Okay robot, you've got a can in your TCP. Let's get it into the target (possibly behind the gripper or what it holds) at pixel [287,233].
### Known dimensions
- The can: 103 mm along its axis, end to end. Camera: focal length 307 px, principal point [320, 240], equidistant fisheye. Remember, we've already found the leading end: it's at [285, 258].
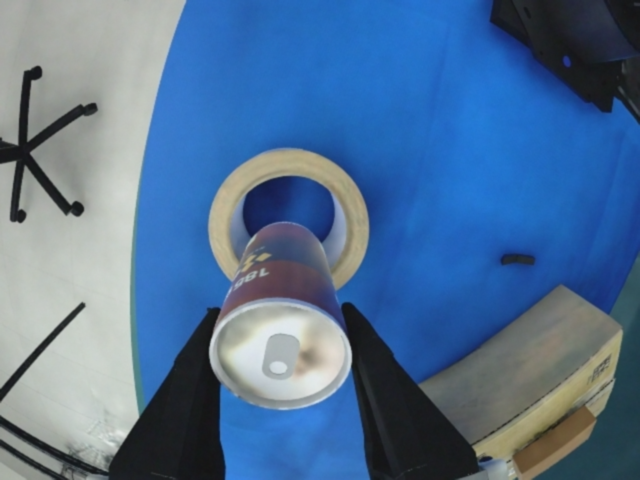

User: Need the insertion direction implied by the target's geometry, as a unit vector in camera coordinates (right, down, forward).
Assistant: [-0.09, -0.32, 0.94]
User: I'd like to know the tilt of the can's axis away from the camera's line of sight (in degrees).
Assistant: 21°
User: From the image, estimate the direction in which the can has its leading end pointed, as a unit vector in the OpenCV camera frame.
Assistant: [-0.09, -0.30, 0.95]
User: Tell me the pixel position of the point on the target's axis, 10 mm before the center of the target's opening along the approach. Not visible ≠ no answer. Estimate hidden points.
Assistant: [287, 238]
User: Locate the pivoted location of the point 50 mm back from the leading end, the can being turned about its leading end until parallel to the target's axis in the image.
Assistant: [283, 296]
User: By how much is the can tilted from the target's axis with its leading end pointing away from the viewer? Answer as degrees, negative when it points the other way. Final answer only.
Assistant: 1
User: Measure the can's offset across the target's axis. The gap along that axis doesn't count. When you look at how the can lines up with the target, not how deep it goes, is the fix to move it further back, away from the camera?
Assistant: No
